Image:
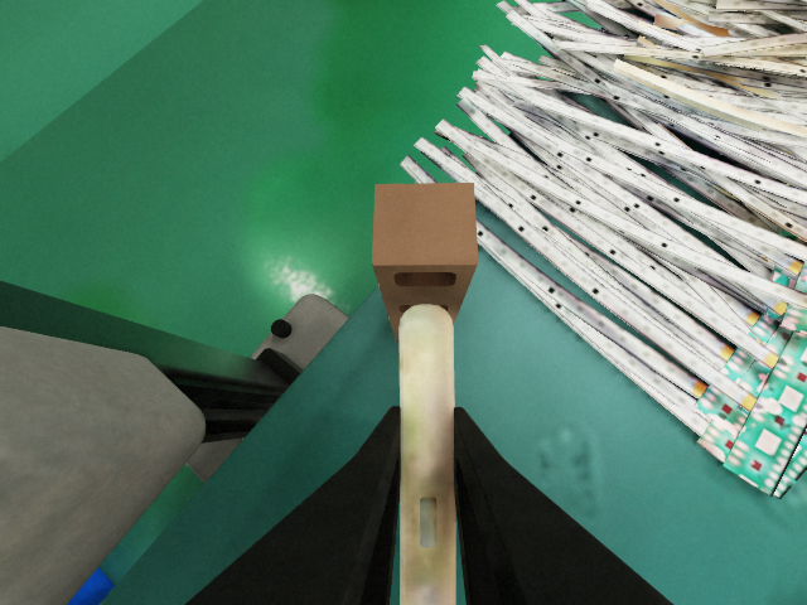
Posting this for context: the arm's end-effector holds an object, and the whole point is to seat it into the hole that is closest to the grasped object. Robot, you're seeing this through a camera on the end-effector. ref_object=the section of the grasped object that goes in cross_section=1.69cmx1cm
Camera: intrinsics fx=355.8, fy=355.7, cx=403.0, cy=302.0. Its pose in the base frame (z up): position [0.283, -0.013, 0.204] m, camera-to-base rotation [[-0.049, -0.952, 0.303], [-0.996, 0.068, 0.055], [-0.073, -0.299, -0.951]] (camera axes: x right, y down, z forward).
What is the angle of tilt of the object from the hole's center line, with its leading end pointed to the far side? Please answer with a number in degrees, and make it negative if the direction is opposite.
-15

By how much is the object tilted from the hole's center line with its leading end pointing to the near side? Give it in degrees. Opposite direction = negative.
15

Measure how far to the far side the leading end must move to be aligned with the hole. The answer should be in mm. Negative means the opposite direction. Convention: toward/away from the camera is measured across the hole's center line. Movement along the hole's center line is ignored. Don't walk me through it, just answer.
-5.2

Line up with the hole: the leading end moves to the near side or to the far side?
near side

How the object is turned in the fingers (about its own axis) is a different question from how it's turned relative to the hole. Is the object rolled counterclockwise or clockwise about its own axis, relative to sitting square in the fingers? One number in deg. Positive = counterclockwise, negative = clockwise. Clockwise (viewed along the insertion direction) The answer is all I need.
-2

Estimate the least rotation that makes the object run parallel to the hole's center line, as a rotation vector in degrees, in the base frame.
[1, 15, 0]

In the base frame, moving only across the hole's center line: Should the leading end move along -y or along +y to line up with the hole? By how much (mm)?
+y, 0.1 mm

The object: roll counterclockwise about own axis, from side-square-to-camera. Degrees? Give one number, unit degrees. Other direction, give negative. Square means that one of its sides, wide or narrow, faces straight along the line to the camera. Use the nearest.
-3
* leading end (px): (425, 304)
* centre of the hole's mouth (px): (425, 279)
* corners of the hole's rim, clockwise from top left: (393, 272), (458, 272), (454, 286), (395, 286)
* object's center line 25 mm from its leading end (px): (426, 384)
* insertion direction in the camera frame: [0.01, -0.95, 0.30]
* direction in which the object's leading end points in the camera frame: [0.00, -1.00, 0.05]
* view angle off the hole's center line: 69°
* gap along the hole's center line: 6.4 mm
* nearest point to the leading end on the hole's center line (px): (425, 299)
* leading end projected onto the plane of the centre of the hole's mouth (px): (425, 285)
